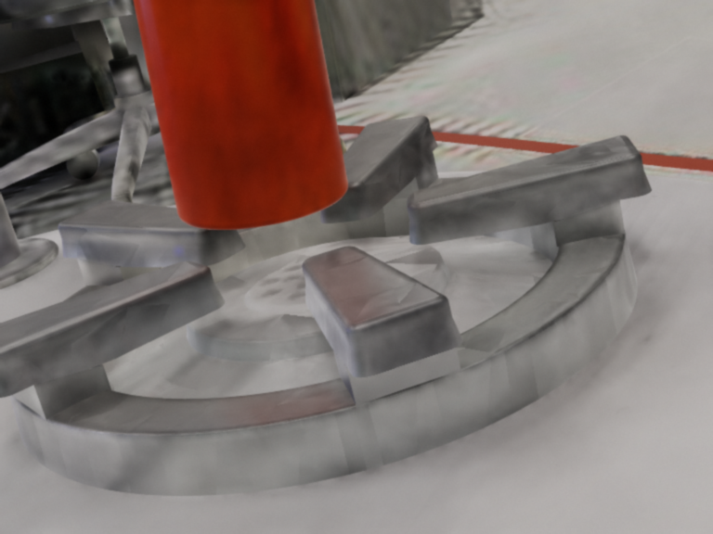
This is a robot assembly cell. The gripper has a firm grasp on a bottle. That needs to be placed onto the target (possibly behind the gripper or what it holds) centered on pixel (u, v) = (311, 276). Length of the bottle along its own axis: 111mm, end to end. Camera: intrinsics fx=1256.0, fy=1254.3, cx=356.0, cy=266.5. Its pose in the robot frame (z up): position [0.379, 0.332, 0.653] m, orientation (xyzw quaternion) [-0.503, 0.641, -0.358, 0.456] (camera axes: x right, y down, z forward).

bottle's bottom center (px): (264, 203)
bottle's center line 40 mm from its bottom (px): (229, 11)
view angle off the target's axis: 71°
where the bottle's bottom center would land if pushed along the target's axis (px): (284, 281)
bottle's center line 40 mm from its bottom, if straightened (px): (214, 14)
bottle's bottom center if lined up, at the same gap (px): (291, 198)
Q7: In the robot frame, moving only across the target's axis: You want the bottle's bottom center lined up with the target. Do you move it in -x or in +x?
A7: -x
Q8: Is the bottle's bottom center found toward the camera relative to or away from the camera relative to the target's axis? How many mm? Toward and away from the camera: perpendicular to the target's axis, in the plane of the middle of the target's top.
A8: away, 1.4 mm
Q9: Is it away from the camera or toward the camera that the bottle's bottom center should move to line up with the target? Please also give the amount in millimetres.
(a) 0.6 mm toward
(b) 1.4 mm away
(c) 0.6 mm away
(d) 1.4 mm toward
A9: d
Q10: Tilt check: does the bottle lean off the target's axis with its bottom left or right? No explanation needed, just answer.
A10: left
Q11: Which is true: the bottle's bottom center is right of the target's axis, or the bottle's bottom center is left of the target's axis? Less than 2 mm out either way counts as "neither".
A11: left
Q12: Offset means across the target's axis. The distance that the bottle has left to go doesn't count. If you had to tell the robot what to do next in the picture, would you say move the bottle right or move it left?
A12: I'd say move it right.
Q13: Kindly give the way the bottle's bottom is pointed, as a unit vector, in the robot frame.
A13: [-0.01, 0.08, -1.00]
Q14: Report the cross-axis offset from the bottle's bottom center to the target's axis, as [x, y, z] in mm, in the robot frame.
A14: [-1.2, -5.7, 0.0]
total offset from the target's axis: 5.8 mm
